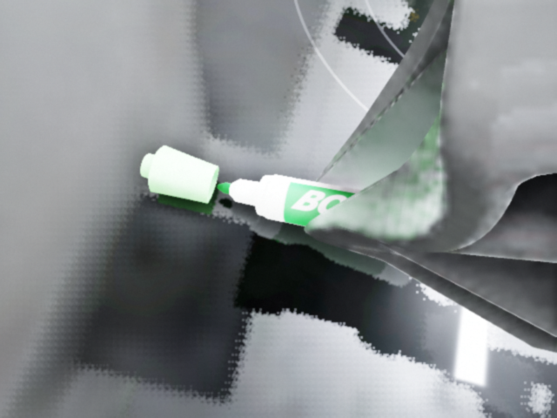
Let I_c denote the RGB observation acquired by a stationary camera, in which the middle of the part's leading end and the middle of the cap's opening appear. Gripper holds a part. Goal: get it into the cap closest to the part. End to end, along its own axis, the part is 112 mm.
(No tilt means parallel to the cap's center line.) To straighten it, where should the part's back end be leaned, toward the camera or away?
It should be leaned away from the camera.
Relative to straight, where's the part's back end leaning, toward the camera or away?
It's leaning toward the camera.
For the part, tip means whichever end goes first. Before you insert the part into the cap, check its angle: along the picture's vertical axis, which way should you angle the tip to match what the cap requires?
Up
